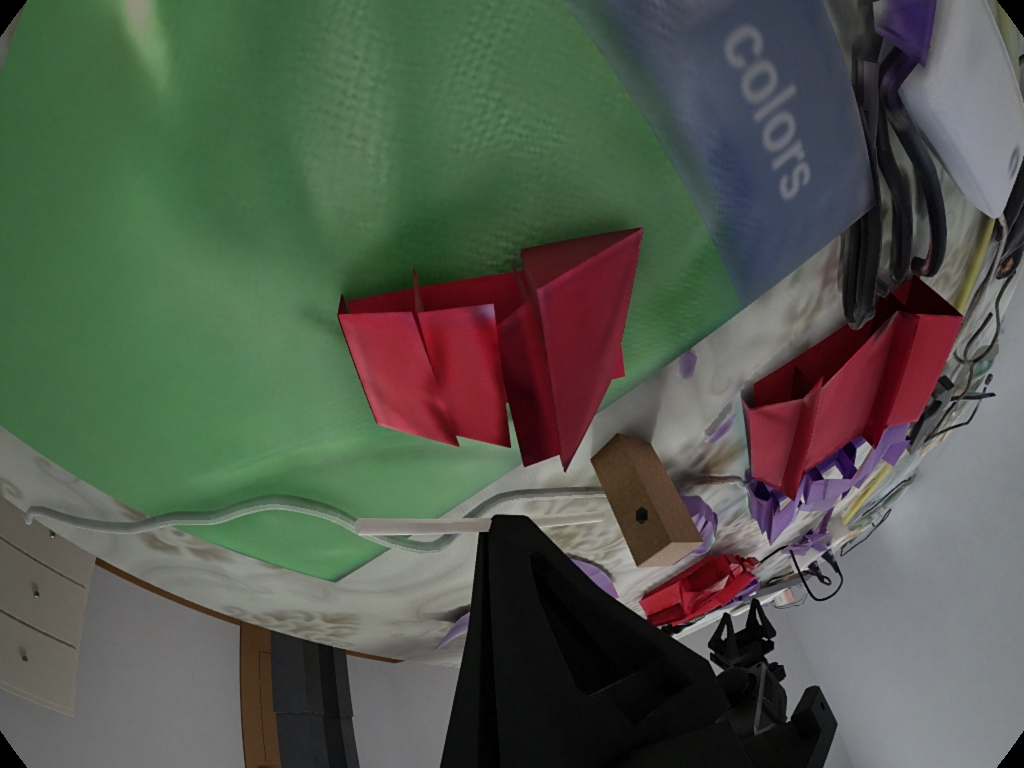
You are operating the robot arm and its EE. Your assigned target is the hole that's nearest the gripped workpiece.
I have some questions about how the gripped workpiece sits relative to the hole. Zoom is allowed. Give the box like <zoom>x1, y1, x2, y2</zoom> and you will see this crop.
<zoom>540, 420, 670, 550</zoom>
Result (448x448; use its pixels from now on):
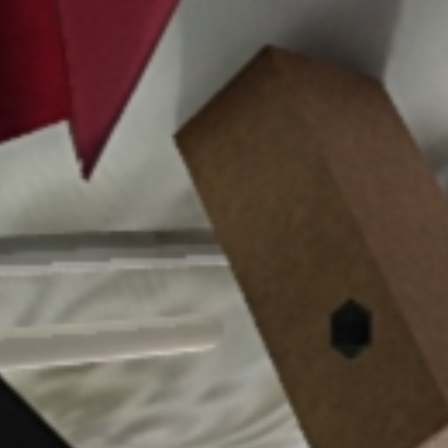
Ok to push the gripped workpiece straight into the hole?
Not yet. Swing the gripped workpiece's back end 6° toward the top of the picture and 10° away from the viewer, pivoting on its leading end. Move the gripped workpiece 1.8 mm toward the top of the picture and 9.5 mm toward the viewer. Then guide it straight in.
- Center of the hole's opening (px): (350, 329)
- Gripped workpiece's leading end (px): (212, 330)
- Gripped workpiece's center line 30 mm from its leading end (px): (51, 345)
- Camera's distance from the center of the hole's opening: 18.1 cm
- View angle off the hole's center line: 37°
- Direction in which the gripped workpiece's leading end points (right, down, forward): [0.71, 0.19, 0.68]
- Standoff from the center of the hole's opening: 14.3 mm
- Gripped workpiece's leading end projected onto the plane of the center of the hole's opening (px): (288, 338)
